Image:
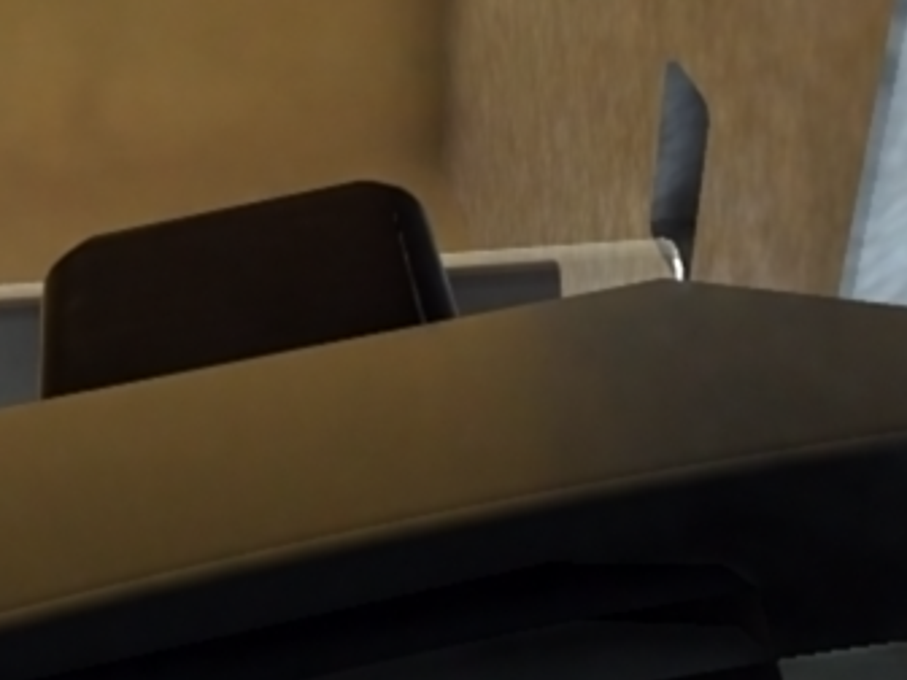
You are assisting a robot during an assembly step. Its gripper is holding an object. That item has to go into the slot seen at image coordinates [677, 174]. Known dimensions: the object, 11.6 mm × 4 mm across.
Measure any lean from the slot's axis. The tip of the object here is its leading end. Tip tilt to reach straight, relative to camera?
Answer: 16° away from the camera.

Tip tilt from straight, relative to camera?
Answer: 16° toward the camera.

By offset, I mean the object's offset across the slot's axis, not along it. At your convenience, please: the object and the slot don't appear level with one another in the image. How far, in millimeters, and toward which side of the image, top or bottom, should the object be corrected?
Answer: Toward the top, 10 mm

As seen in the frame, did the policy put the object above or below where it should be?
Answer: Below

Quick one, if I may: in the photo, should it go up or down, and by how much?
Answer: Up, 10 mm

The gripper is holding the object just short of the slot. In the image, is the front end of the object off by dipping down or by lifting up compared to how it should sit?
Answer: down

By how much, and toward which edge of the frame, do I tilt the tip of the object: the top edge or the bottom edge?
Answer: 5° toward the top edge

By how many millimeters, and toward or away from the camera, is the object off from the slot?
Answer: 7 mm toward the camera.

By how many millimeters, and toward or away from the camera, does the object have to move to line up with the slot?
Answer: 7 mm away from the camera.
